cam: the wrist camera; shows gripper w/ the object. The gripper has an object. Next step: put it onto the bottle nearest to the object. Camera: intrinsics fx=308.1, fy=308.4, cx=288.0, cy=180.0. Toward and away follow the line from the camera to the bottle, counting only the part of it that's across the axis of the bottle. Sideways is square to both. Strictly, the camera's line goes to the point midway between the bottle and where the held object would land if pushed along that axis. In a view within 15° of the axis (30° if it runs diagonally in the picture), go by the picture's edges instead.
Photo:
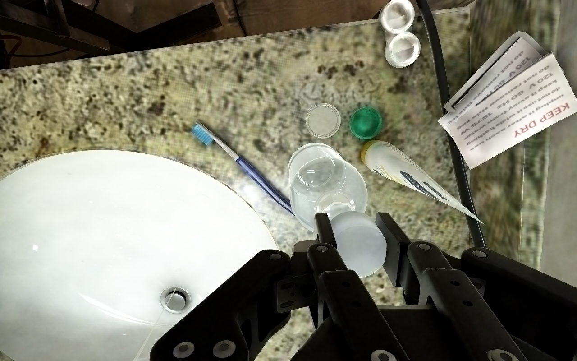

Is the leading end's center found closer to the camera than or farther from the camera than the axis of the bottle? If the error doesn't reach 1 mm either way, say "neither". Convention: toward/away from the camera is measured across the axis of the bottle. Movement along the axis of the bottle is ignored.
neither

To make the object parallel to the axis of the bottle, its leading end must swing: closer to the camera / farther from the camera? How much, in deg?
1 deg farther
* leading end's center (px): (351, 236)
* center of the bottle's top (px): (339, 219)
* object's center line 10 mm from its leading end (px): (355, 244)
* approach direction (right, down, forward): [0.00, -0.24, 0.97]
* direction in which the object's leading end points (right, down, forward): [-0.01, -0.26, 0.97]
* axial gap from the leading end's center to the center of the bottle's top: 28.1 mm
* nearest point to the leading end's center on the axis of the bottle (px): (347, 237)
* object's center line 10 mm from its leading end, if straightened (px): (355, 244)
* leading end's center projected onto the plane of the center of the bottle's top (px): (341, 217)
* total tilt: 1 deg
